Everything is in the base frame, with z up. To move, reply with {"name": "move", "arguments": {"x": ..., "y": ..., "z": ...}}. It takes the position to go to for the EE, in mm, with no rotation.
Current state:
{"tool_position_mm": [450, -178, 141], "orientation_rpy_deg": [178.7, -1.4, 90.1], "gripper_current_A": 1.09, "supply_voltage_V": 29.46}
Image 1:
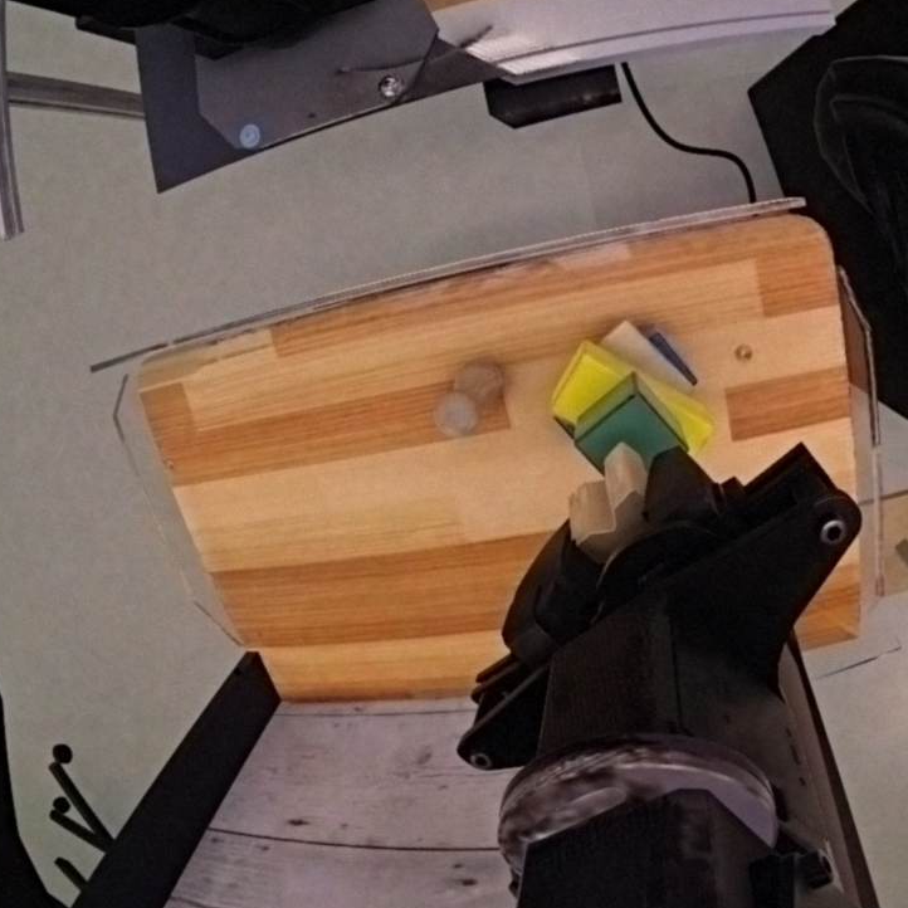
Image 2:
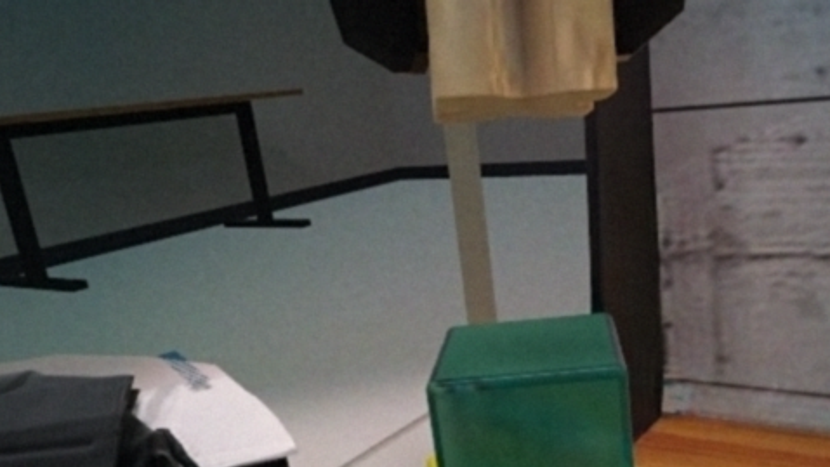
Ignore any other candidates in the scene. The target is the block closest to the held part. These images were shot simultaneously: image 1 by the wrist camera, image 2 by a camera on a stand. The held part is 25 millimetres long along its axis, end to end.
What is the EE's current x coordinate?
450 mm
